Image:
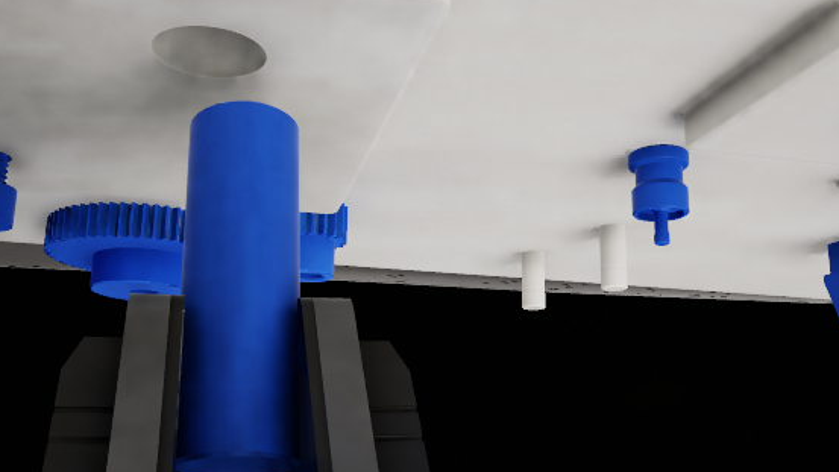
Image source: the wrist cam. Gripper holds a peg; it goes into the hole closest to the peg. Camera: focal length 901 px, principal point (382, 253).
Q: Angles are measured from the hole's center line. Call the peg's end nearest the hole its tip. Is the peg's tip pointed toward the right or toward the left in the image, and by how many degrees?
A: Toward the left, 1.8°
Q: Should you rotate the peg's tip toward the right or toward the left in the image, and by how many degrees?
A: Toward the right, 1.8°
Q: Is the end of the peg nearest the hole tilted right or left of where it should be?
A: left
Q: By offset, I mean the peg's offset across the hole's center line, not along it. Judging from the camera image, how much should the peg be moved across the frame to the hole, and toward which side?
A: 6.0 mm toward the left
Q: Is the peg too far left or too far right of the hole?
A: right
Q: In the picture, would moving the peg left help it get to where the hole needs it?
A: Yes
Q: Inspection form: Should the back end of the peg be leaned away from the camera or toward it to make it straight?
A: The back end should be leaned 10.8° away from the camera.
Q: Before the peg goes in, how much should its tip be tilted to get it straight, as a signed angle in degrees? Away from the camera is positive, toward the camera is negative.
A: -10.8°
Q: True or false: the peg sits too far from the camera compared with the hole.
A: False
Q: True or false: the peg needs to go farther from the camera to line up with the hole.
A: True
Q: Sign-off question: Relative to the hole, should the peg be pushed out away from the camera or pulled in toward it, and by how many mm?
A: Out away from the camera, 1.7 mm
